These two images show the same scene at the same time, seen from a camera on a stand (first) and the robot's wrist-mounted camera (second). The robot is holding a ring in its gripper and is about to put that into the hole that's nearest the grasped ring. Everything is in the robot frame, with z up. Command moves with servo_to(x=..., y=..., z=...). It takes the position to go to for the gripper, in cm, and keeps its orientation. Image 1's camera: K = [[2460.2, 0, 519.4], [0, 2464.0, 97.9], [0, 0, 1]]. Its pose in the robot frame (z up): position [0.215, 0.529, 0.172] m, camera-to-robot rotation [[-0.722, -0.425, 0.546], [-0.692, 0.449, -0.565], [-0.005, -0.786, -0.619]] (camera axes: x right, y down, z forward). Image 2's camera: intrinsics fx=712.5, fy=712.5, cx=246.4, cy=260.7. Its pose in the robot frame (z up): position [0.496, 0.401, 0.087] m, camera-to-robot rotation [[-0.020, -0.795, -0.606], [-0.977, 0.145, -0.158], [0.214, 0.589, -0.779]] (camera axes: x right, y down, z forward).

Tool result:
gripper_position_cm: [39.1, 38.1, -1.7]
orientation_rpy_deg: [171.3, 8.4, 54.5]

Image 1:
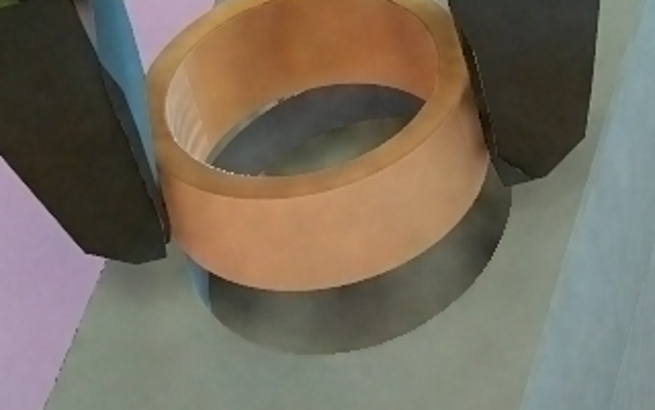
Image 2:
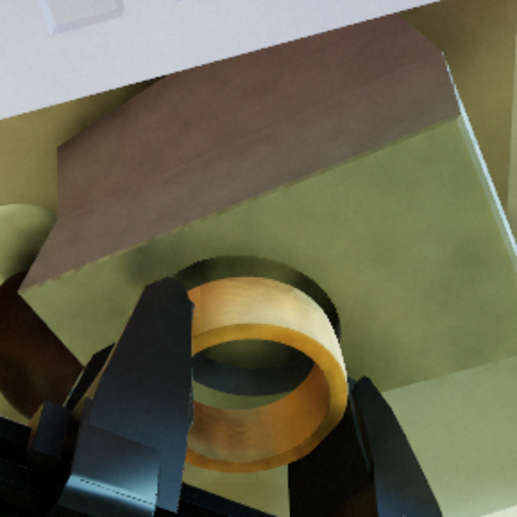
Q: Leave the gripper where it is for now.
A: servo_to(x=39.1, y=38.1, z=-1.7)
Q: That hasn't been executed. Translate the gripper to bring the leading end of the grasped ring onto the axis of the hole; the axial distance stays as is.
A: servo_to(x=39.1, y=38.1, z=-1.7)
